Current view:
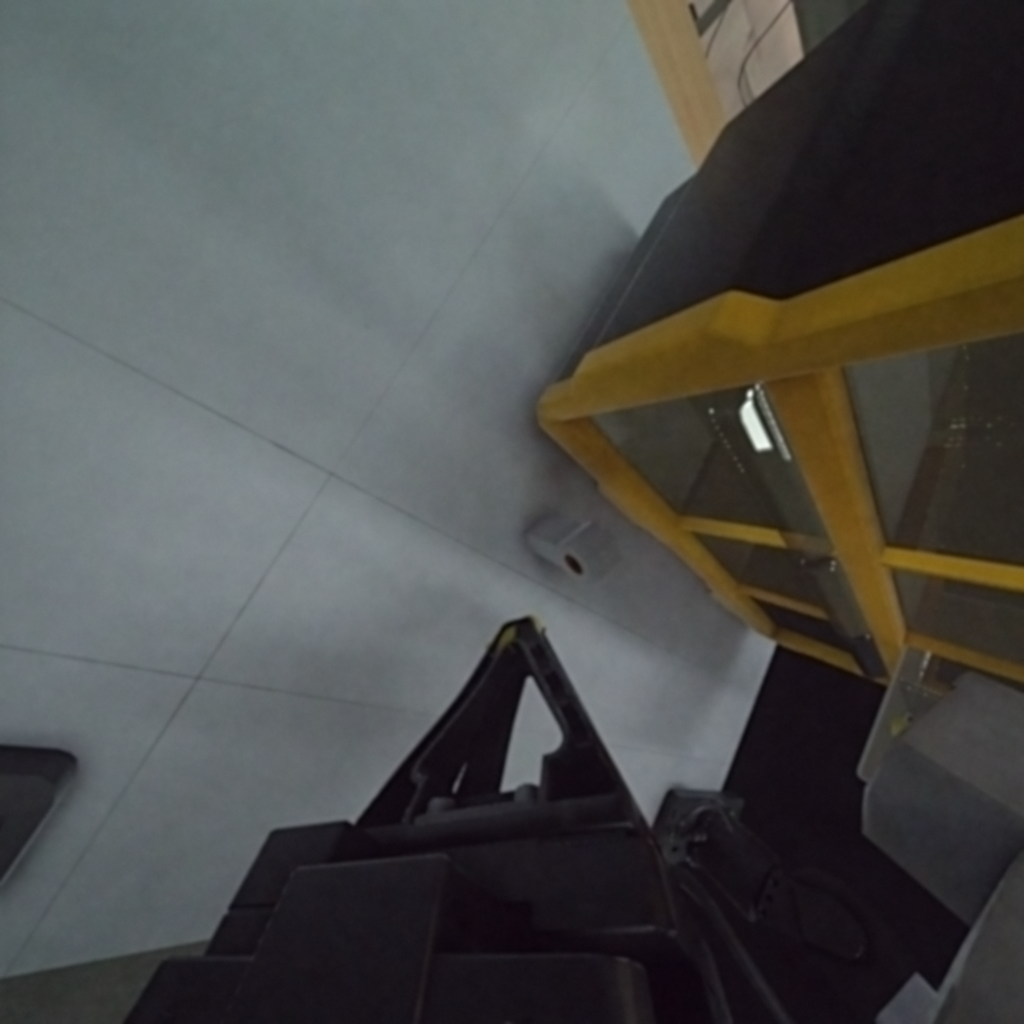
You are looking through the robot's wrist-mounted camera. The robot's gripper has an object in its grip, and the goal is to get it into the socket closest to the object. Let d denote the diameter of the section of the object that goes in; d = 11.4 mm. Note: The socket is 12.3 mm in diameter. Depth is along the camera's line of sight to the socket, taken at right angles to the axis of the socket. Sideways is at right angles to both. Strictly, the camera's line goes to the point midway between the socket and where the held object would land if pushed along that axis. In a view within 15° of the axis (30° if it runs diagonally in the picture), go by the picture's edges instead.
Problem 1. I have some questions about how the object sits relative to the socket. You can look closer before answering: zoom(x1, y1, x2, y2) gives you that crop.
zoom(500, 500, 640, 640)
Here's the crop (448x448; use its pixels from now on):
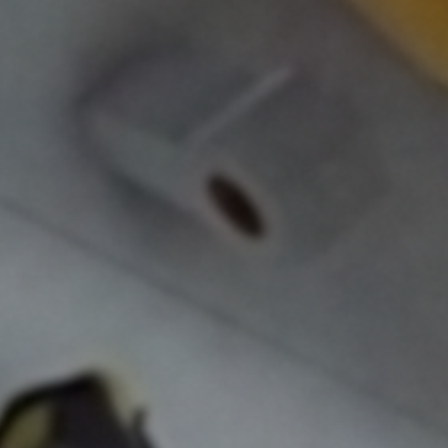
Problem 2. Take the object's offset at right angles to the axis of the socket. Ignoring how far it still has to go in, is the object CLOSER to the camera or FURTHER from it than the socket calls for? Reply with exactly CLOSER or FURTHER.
CLOSER
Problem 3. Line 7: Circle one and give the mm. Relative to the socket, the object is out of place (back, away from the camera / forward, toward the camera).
Forward, toward the camera, 4 mm
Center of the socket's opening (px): (234, 206)
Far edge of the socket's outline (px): (223, 217)
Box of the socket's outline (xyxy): [205, 173, 265, 239]
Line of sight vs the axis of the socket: 65°
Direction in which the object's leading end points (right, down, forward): [0.77, -0.54, 0.34]
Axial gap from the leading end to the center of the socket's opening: 32 mm
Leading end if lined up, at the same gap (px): (78, 337)
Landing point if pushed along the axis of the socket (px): (282, 242)
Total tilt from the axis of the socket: 2°
